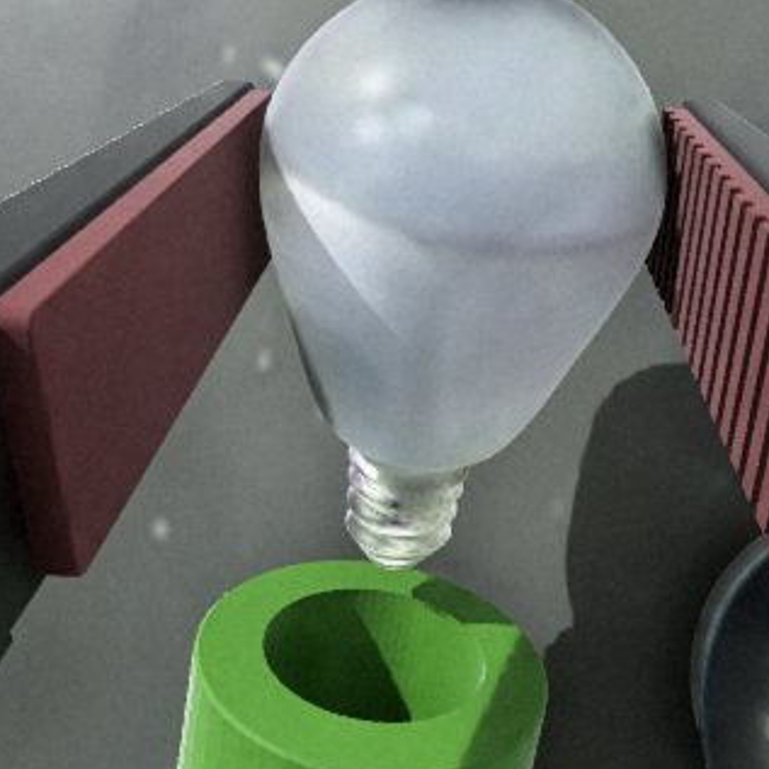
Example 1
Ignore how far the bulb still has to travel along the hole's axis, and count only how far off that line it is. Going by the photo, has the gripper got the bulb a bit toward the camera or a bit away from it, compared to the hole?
A bit away from the camera, 14.5 mm.
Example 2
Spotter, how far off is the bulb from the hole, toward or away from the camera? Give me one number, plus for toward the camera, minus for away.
-14.5 mm
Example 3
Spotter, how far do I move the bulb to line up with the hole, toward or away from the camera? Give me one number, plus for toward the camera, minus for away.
+14.5 mm
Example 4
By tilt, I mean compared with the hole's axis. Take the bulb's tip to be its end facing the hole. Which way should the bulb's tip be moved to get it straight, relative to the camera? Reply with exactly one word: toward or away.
toward
